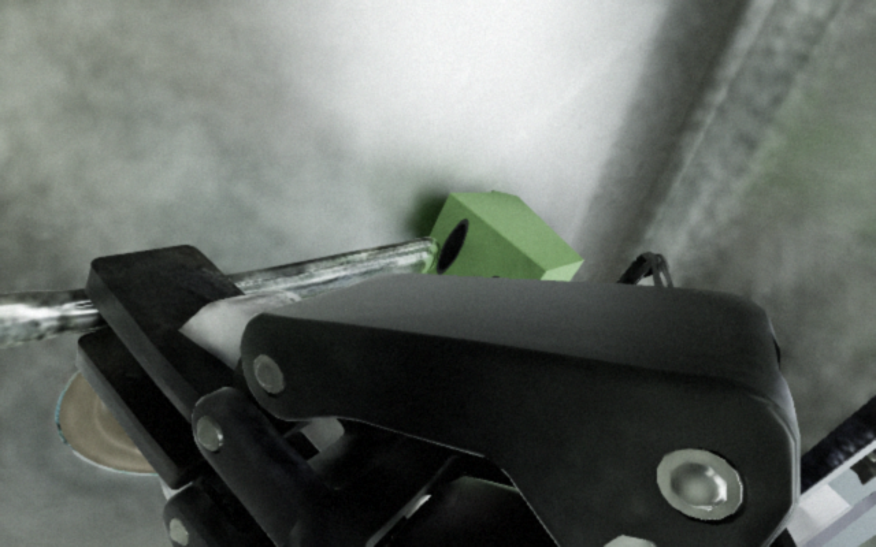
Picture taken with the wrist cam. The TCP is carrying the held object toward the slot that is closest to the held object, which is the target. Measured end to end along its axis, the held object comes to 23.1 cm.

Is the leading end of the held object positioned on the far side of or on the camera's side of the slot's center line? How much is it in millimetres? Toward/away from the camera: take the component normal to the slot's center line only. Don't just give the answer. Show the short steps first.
Leading end at (435, 260), slot at (452, 247)
Gap along the axis ≈ 16.4 mm
Pushed straight in, it lands at (461, 255)
Its miss has a component of 8.0 px towards the camera
Scale that way ≈ 1.97 px/mm
Offset = 8.0 / 1.97 = 4.1 mm
Answer: 4.1 mm to the camera's side
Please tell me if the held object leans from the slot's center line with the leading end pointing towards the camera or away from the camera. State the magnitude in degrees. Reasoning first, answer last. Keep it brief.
If it were straight, the held object would be seen about 40° from end-on
It's seen about 40° from end-on
Its back end leans 40 - 40 = 0°
Answer: 0°
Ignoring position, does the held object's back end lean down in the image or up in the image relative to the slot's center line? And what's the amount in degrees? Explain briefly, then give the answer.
Leading end at (435, 260)
50 mm back along its center line: (327, 276)
If it were straight, that would be at (326, 280)
The difference has a component of 3.5 px up in the image
At about 3.41 px/mm, that's 3.5 / 3.41 = 1.0 mm
Its back end leans asin(1.0 / 50) = 1° that way, so its leading end points down in the image
Answer: 1° up
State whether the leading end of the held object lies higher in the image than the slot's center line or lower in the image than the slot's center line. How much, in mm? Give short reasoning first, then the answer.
Leading end at (435, 260), slot at (452, 247)
Gap along the axis ≈ 16.4 mm
Pushed straight in, it lands at (461, 255)
Its miss has a component of 9.8 px down in the image
Scale that way ≈ 2.48 px/mm
Offset = 9.8 / 2.48 = 4.0 mm
Answer: 4.0 mm lower
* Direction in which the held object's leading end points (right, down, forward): [0.63, -0.12, 0.77]
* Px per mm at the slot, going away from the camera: 1.9
